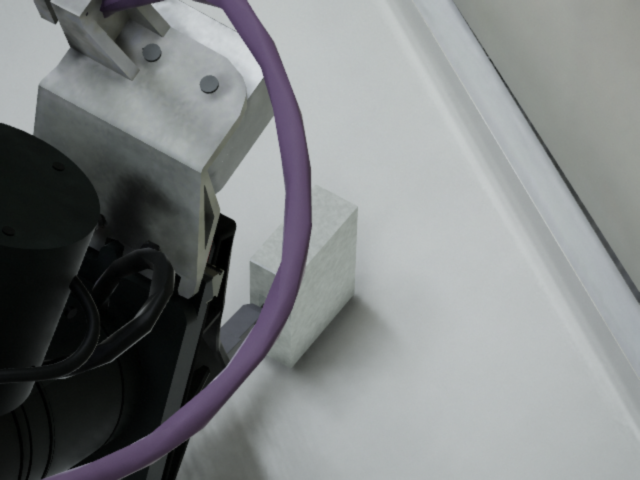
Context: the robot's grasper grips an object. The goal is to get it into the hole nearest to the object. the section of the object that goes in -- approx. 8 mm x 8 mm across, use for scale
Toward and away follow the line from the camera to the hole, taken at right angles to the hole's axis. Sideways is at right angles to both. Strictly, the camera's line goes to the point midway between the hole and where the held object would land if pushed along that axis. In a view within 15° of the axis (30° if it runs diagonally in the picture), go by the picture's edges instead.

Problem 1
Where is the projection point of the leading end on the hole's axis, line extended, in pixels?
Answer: (266, 310)
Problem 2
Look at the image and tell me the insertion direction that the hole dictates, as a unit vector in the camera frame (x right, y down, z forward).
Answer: [0.56, -0.64, 0.53]
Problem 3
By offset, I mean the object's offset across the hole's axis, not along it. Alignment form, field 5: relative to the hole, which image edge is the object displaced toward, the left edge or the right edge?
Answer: Left edge
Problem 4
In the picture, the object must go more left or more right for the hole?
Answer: More right
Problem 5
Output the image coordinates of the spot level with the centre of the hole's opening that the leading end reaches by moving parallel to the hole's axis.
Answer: (261, 307)
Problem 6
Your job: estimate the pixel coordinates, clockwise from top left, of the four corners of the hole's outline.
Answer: (258, 293), (280, 305), (280, 320), (258, 309)
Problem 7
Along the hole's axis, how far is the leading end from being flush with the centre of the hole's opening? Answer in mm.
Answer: 1.8 mm
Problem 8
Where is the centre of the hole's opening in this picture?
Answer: (269, 307)
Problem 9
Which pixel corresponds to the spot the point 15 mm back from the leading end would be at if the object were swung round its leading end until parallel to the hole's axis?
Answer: (233, 339)
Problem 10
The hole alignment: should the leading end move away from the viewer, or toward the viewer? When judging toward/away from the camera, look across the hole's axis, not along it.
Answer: Toward
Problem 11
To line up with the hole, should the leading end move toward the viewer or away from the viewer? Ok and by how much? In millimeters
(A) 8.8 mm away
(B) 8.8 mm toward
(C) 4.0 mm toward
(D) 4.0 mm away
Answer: C
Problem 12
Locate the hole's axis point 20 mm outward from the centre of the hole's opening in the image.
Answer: (236, 345)
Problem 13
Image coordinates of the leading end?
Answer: (258, 310)
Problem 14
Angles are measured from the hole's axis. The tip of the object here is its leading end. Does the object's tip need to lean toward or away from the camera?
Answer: It needs to lean toward the camera.
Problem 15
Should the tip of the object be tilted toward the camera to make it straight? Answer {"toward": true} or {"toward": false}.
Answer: {"toward": true}
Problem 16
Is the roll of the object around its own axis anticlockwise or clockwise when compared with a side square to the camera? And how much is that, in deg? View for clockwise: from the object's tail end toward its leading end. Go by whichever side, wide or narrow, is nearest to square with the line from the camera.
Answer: Anticlockwise, 27°
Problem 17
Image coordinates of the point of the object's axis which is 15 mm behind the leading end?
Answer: (234, 335)
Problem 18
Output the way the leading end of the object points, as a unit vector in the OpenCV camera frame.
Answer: [0.53, -0.54, 0.65]
